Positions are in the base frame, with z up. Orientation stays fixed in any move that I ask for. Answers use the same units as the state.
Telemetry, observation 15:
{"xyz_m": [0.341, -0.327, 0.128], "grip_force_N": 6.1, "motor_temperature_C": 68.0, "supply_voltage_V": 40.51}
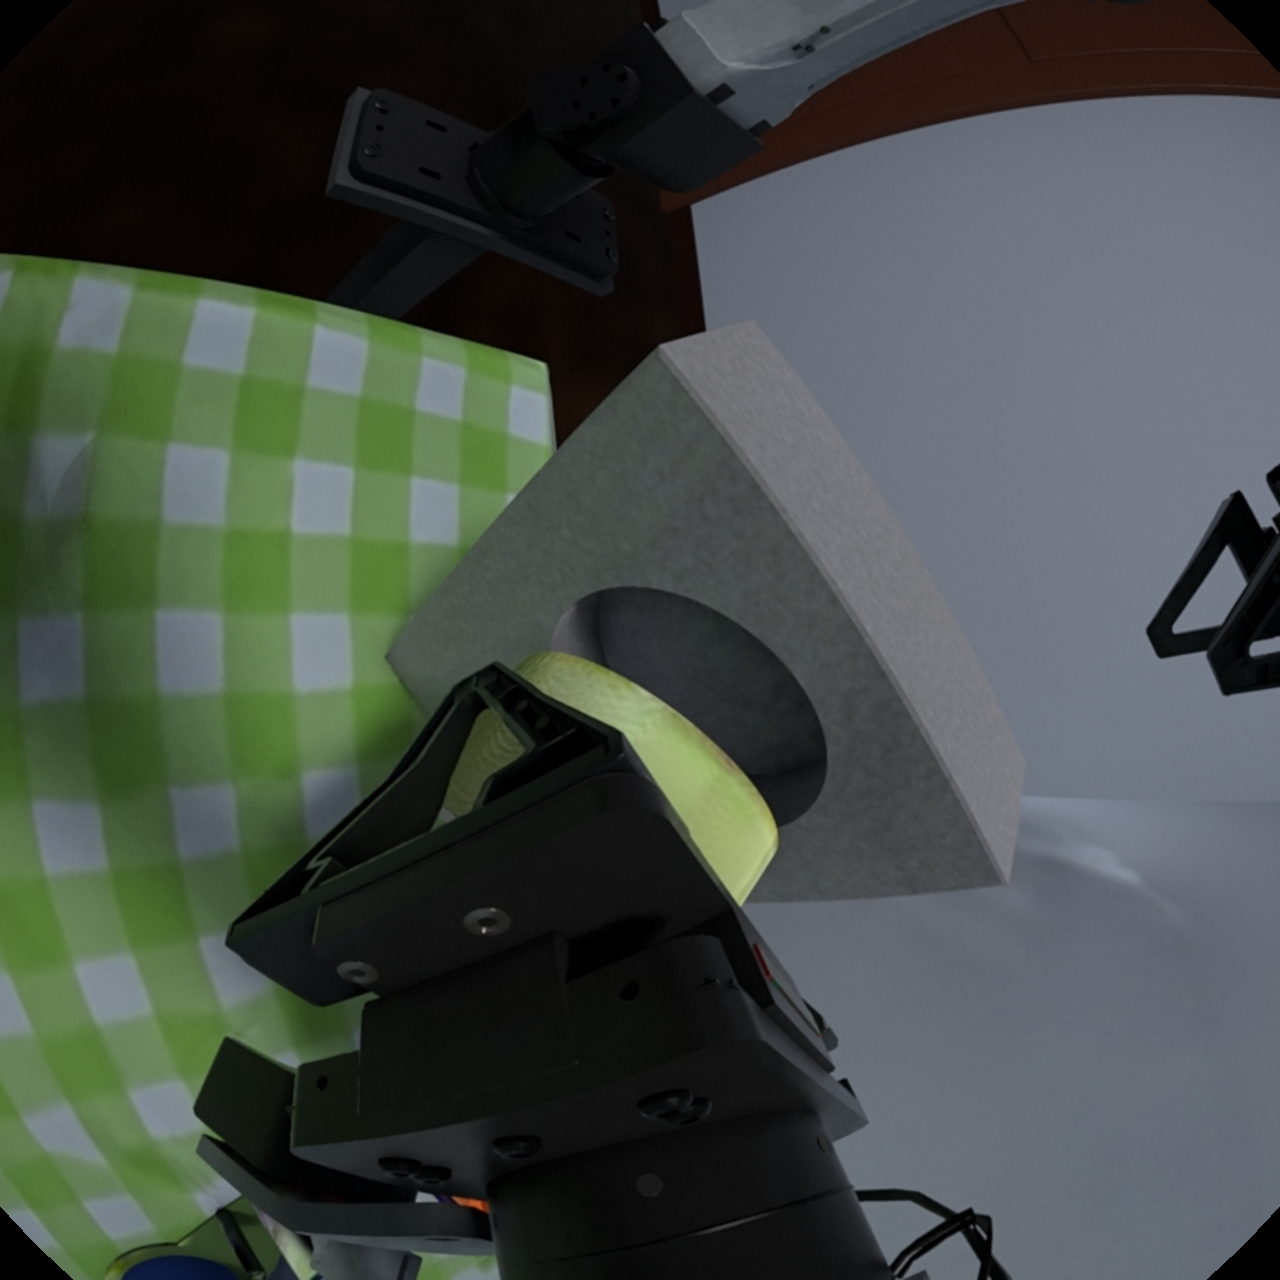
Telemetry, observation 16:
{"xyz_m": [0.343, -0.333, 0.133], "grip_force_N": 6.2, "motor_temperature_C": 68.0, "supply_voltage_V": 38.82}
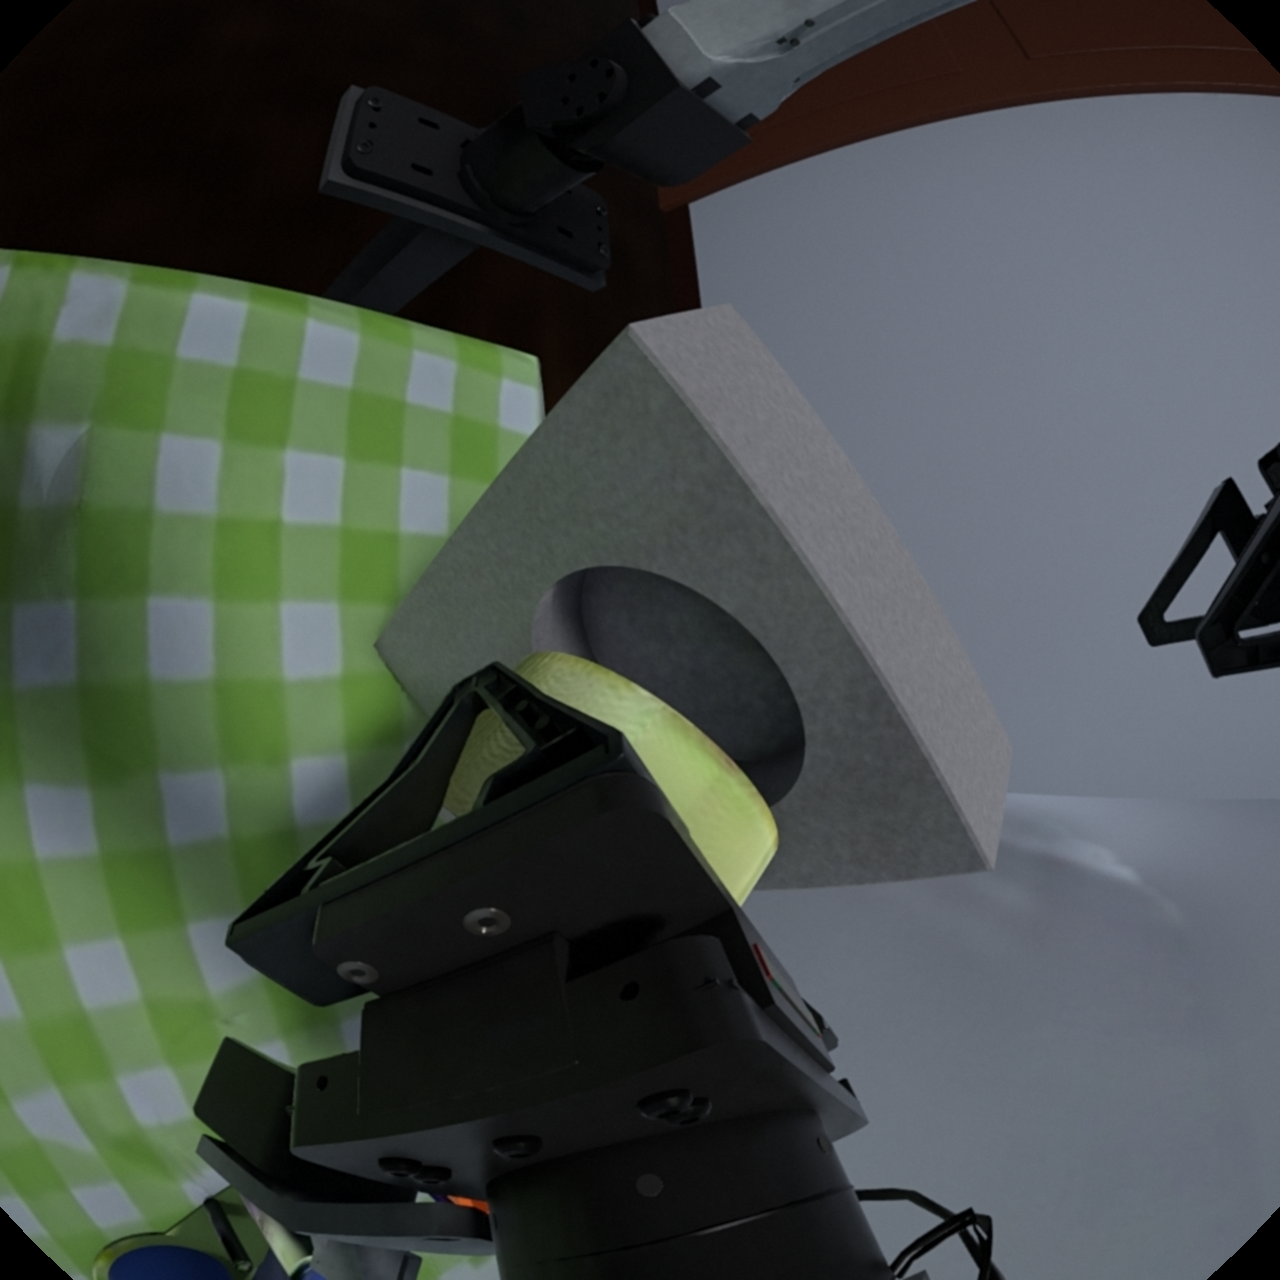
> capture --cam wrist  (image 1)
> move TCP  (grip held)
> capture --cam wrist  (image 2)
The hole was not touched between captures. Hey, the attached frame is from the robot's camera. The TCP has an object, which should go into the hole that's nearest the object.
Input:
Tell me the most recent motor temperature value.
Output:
68.0 C

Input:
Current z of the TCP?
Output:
0.133 m

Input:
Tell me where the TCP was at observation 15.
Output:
[0.341, -0.327, 0.128]
